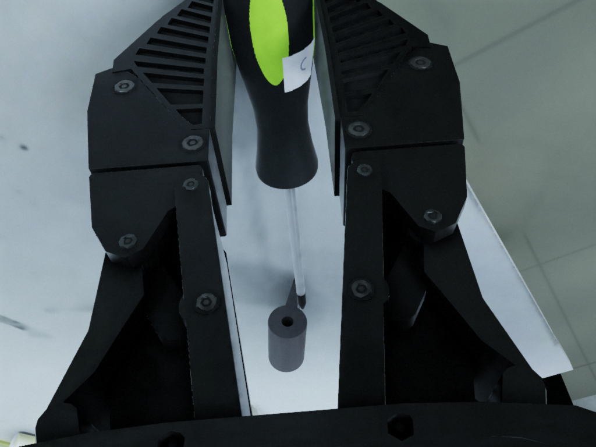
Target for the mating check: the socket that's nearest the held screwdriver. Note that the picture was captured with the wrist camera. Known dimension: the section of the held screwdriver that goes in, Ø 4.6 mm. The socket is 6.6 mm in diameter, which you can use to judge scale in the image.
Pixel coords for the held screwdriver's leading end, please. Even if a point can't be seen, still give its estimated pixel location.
(302, 308)
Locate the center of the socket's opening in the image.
(287, 321)
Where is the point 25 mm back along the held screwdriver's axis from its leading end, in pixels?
(299, 280)
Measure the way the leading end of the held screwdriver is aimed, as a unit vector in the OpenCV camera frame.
[0.06, 0.65, 0.75]
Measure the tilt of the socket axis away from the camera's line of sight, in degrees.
32
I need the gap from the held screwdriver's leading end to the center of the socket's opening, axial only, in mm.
17
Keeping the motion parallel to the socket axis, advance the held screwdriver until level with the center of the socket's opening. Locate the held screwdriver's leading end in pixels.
(301, 324)
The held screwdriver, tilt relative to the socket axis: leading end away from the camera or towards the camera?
Away
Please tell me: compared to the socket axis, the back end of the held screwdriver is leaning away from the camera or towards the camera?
Towards
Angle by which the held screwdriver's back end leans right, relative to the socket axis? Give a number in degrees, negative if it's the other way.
-6
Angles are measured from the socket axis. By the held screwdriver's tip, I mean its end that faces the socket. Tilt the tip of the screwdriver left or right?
Left
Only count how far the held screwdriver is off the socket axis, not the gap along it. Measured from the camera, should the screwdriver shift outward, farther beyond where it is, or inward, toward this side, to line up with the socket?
Outward
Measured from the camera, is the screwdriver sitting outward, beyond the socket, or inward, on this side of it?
Inward
